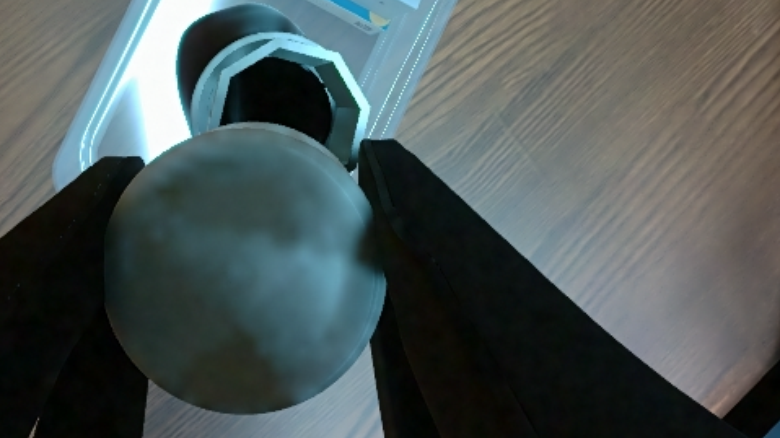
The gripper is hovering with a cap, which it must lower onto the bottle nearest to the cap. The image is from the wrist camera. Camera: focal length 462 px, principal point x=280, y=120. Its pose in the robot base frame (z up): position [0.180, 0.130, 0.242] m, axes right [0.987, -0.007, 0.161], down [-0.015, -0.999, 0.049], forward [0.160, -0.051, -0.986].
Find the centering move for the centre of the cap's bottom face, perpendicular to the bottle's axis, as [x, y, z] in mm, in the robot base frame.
[6.2, 14.6, 0.0]
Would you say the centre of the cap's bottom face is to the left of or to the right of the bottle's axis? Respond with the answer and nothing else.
left
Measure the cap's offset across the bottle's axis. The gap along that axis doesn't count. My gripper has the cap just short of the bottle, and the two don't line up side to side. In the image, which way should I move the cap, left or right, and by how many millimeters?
Right, 6.1 mm
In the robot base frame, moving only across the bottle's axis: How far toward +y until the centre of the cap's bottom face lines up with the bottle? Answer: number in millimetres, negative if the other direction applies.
14.6
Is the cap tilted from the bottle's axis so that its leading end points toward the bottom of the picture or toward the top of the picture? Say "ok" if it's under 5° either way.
ok
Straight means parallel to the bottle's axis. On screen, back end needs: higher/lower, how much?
Lower, 2.3°
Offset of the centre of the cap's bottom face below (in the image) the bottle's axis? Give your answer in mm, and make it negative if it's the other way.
14.6
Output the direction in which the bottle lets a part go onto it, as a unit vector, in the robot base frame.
[0.00, 0.00, -1.00]
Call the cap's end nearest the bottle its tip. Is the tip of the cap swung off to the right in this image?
Yes.
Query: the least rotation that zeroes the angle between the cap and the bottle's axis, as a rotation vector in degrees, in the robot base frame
[2, 10, 0]
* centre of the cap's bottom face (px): x=253, y=234
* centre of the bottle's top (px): x=290, y=121
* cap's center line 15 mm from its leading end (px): x=242, y=272
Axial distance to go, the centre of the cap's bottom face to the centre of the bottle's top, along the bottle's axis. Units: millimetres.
Unclear from nearly end-on: probably 1 to 12 mm. A look from the side would help.
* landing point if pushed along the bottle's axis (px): x=249, y=221
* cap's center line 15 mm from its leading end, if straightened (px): x=269, y=278
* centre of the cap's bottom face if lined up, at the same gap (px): x=299, y=123
